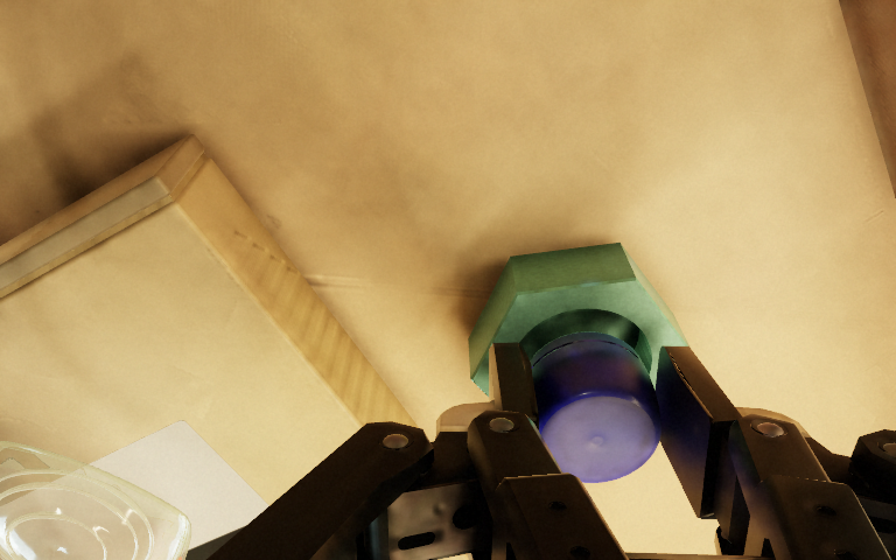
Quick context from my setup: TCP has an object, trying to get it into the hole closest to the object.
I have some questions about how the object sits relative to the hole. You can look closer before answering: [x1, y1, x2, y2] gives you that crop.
[470, 240, 730, 500]
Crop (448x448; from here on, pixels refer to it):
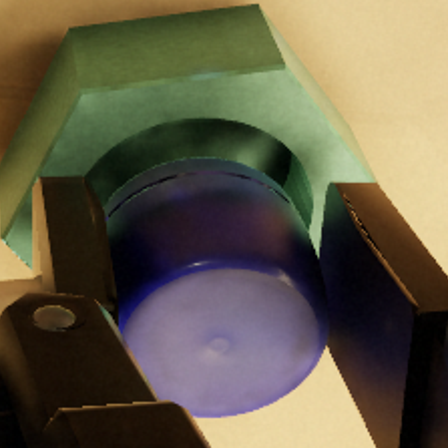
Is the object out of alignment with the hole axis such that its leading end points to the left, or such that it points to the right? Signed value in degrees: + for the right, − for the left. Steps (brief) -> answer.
Leading end at [194, 239]
20 mm back along its center line: [216, 335]
If it were straight, that would be at [220, 336]
The difference has a component of 3.1 px to the left
At about 7.78 px/mm, that's 3.1 / 7.78 = 0.4 mm
Its back end leans asin(0.4 / 20) = 1° that way, so its leading end points to the right
Final answer: 1
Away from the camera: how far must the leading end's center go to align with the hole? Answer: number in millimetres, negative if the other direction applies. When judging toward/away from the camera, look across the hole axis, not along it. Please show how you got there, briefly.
Leading end at [194, 239], hole at [190, 219]
Gap along the axis ≈ 1.8 mm
Pushed straight in, it lands at [191, 231]
Its miss has a component of 11.9 px further from the camera
Scale that way ≈ 5.39 px/mm
Offset = 11.9 / 5.39 = 2.2 mm
Final answer: -2.2
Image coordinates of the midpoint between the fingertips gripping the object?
[205, 237]
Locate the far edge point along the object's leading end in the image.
[214, 314]
